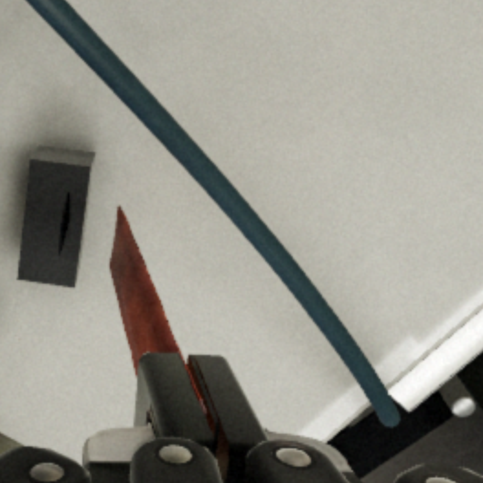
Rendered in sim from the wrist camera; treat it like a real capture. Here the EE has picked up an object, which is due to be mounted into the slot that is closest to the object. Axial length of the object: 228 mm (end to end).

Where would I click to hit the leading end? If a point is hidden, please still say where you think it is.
[114, 235]
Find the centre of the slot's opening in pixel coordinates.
[64, 224]
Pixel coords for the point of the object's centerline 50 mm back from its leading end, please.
[122, 261]
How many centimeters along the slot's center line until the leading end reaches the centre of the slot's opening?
Unclear from this far: probably 0.00 to 3.30 cm. A closer look would help.
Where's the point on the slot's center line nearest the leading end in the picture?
[64, 226]
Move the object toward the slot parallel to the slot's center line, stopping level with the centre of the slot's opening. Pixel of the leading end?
[114, 233]
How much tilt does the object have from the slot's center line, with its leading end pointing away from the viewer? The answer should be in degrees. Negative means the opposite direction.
8
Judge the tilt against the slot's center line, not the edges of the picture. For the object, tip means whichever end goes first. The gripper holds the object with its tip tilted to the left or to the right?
The tip is tilted to the left.
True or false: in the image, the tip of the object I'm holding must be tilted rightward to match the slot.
True
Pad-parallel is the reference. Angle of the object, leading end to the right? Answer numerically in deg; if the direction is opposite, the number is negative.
2
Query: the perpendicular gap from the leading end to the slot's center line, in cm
2.05 cm
